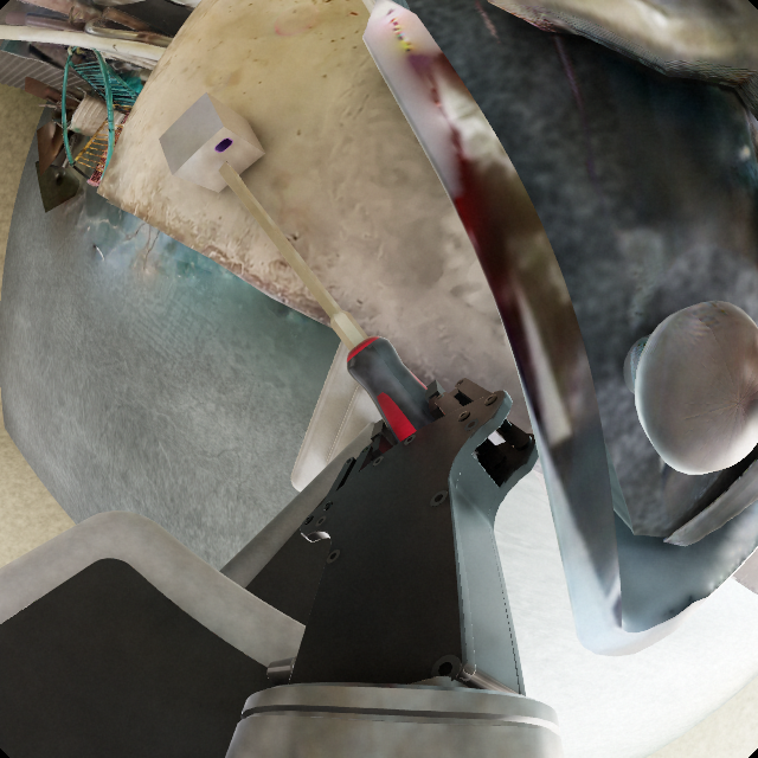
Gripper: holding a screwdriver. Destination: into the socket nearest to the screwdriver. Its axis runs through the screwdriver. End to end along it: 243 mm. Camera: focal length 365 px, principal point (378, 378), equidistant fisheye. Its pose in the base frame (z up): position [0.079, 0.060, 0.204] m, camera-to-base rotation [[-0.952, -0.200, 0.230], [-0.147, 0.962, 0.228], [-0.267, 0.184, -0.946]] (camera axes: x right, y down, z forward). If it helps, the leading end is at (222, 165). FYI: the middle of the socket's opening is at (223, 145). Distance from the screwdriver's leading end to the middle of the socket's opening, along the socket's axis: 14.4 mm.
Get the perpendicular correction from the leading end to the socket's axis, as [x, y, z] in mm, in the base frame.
[-4.8, -3.8, -1.5]
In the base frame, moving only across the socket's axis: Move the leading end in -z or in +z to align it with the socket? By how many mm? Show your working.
Move right ≈ 6.2 mm, along [-0.71, -0.57, -0.41]
Move away from the camera ≈ -1.1 mm, along [0.32, 0.26, -0.91]
z: 6.2 × -0.41 + -1.1 × -0.91 = -1.5 mm
Answer: 1.5 mm -z
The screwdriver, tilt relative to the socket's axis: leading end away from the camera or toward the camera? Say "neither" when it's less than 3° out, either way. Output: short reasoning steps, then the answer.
Leading end at (222, 165)
50 mm back along its center line: (262, 218)
If it were straight, that would be at (252, 226)
The difference has a component of 1.5 px toward the camera
At about 0.84 px/mm, that's 1.5 / 0.84 = 1.8 mm
Its back end leans asin(1.8 / 50) = 2° that way, so its leading end points away from the camera
Answer: neither
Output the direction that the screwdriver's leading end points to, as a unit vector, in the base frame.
[0.73, -0.68, 0.03]
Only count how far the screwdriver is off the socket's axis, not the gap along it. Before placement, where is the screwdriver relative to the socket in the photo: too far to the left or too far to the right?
It's too far to the left.
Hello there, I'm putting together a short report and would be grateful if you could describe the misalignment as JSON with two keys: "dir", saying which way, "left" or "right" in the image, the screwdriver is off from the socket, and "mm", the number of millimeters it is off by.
{"dir": "left", "mm": 6.2}
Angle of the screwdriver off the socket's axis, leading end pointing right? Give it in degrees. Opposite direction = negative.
-8
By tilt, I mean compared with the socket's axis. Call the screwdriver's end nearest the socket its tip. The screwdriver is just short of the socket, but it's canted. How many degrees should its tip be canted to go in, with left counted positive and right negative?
-8°
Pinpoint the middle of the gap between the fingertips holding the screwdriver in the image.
(415, 414)
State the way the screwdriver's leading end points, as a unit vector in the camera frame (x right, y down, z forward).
[-0.61, -0.80, -0.01]
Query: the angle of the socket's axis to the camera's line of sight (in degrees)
48
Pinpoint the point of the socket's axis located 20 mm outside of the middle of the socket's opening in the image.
(234, 166)
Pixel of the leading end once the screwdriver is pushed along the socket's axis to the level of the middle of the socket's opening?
(215, 151)
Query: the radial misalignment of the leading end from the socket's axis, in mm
6.3
